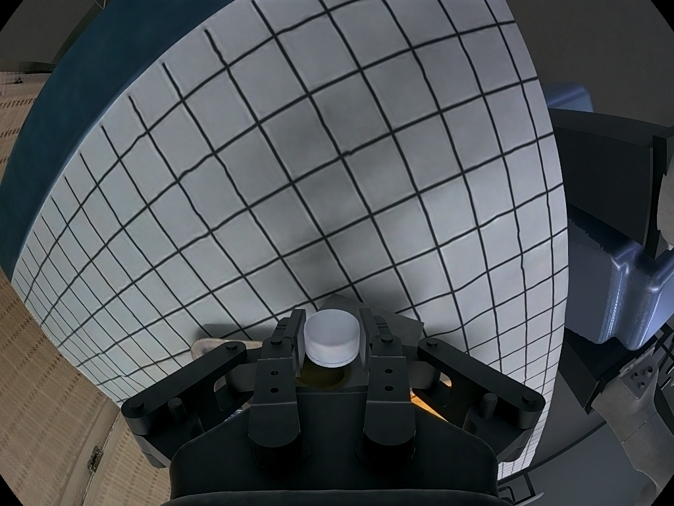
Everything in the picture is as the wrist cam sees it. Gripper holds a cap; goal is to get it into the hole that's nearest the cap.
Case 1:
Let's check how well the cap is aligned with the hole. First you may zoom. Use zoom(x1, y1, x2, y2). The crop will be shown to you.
zoom(260, 300, 400, 440)
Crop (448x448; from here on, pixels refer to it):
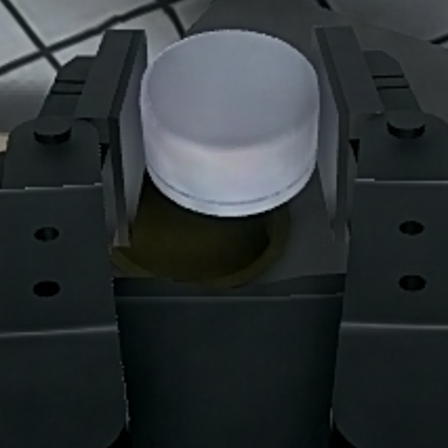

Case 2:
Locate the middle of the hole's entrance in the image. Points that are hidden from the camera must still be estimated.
(189, 210)

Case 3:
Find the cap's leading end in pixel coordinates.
(230, 151)

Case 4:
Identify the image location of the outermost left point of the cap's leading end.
(145, 146)

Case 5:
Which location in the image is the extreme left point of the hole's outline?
(103, 199)

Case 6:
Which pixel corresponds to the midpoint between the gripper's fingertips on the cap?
(230, 93)

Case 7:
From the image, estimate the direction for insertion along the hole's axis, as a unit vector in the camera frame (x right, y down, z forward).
[-0.10, 0.89, 0.45]

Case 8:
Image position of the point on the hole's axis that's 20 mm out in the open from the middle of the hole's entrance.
(196, 138)

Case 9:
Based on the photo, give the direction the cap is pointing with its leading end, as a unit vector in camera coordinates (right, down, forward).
[0.00, 0.89, 0.46]

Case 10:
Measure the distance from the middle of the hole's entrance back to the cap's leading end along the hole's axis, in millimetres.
15.6 mm

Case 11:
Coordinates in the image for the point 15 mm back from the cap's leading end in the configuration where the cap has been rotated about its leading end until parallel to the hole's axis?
(239, 90)

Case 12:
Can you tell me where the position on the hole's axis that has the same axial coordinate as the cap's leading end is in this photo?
(195, 155)

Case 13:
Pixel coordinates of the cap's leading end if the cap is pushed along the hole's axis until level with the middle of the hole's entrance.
(223, 206)

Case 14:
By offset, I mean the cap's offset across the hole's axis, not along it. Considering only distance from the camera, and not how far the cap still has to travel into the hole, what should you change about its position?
Move it closer to the camera

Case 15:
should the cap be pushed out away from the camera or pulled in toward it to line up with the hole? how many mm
pulled in toward the camera, 2.1 mm

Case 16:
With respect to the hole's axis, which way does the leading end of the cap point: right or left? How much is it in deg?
Right, 6°

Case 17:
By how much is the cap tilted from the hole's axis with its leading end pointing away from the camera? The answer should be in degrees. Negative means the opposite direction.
+1
